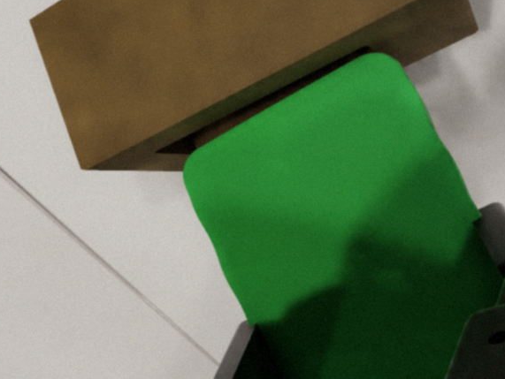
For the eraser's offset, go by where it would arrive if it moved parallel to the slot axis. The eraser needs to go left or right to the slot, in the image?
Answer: Left
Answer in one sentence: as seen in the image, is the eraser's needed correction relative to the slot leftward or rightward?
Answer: Its needed correction is leftward.
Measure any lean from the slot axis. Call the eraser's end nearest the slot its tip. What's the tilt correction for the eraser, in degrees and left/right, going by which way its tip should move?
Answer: 4° right
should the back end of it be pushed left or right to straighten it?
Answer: left
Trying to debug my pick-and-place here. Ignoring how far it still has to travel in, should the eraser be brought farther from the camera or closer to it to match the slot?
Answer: Farther
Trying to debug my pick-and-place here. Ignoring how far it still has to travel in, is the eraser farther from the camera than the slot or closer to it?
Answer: Closer
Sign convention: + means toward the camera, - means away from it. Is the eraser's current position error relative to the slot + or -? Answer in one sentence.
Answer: The error is +.
